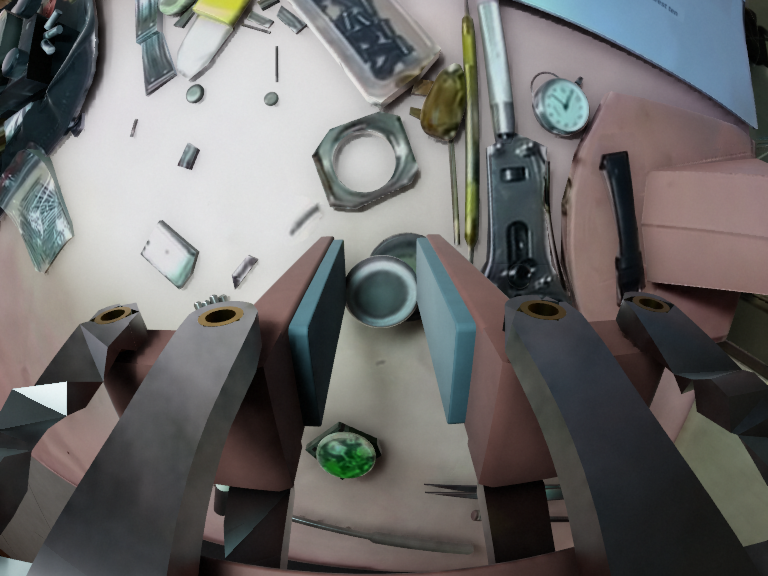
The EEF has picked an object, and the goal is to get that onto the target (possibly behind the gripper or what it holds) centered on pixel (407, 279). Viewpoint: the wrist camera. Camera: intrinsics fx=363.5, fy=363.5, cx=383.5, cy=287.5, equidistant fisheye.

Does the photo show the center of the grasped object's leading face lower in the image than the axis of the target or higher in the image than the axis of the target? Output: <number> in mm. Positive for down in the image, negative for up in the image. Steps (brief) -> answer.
Leading end at x=381, y=291, target at x=407, y=279
Gap along the axis ≈ 18.6 mm
Pushed straight on, it lands at x=381, y=279
Its miss has a component of 0.2 px down in the image
Scale that way ≈ 2.69 px/mm
Offset = 0.2 / 2.69 = 0.1 mm
Final answer: 0.1

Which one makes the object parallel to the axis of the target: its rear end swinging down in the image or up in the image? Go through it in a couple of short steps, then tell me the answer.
Leading end at x=381, y=291
10 mm back along its center line: x=381, y=303
If it were straight, that would be at x=381, y=298
The difference has a component of 4.2 px down in the image
At about 3.36 px/mm, that's 4.2 / 3.36 = 1.2 mm
Its rear end leans asin(1.2 / 10) = 7° that way, so its leading end points up in the image
Final answer: Up

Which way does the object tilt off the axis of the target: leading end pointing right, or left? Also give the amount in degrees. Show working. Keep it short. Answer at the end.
Leading end at x=381, y=291
10 mm back along its center line: x=381, y=303
If it were straight, that would be at x=381, y=298
The difference has a component of 0.2 px right
At about 3.48 px/mm, that's 0.2 / 3.48 = 0.1 mm
Its rear end leans asin(0.1 / 10) = 1° that way, so its leading end points left
Final answer: Left, 1 deg

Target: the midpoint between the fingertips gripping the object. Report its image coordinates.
x=380, y=270

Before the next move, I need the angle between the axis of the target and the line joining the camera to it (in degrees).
12 deg

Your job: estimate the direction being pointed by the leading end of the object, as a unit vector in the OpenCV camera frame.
[-0.02, -0.34, 0.94]

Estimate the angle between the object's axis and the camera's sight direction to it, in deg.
20 deg
